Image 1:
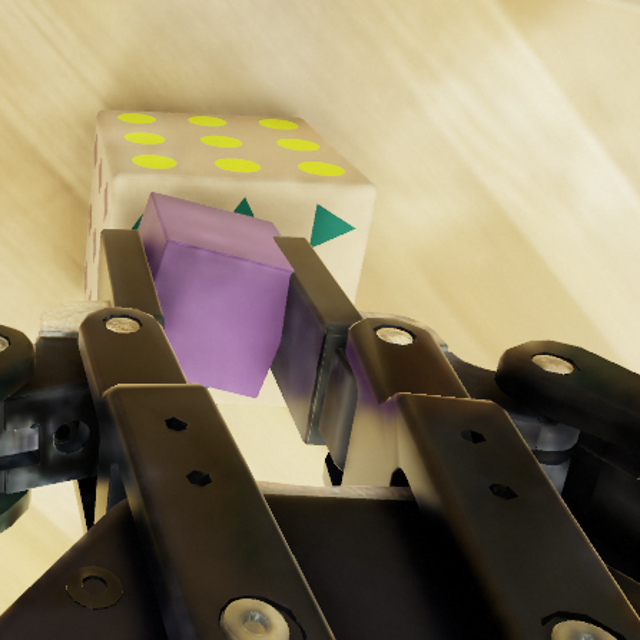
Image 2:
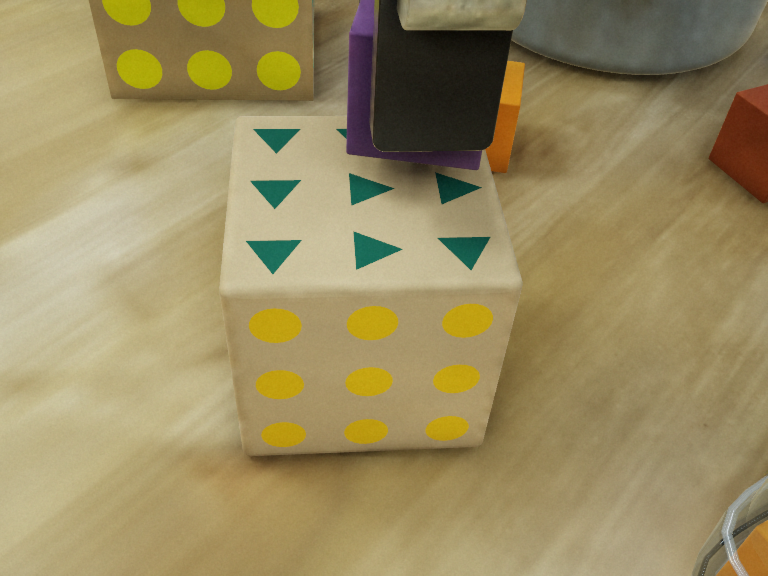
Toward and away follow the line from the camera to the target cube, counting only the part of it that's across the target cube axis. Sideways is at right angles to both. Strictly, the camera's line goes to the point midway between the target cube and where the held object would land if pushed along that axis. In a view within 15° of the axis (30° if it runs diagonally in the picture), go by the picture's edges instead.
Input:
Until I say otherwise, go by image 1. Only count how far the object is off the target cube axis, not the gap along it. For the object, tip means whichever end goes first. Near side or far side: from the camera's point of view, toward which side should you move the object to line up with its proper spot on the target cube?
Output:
Far side

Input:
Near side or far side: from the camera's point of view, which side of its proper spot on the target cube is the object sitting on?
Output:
Near side

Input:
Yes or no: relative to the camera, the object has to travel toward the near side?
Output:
No

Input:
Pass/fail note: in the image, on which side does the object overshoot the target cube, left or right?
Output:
Left

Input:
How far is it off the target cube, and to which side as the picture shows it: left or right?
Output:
4 mm to the left

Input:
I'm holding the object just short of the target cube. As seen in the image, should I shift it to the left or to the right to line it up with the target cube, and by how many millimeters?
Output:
To the right, 4 mm

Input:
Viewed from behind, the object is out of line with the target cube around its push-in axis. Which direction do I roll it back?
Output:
Counterclockwise
